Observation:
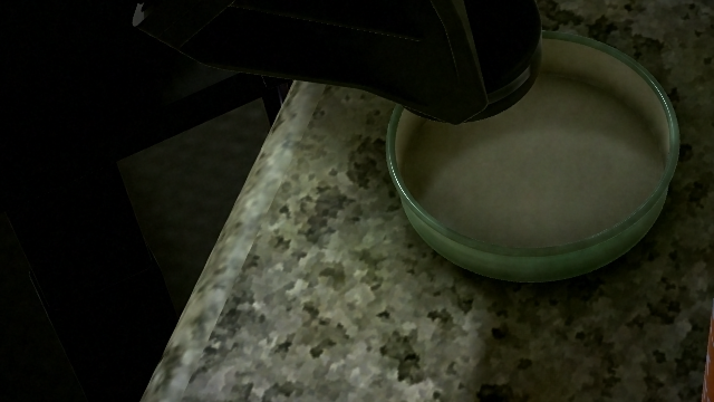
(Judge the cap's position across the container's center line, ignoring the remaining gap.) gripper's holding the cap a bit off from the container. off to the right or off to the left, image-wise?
to the left
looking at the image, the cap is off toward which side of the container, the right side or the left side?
the left side
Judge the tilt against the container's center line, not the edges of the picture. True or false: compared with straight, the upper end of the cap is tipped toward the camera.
True
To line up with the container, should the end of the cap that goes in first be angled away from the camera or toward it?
toward
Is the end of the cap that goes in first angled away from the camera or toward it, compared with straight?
away
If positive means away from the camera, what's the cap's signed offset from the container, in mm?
+9 mm
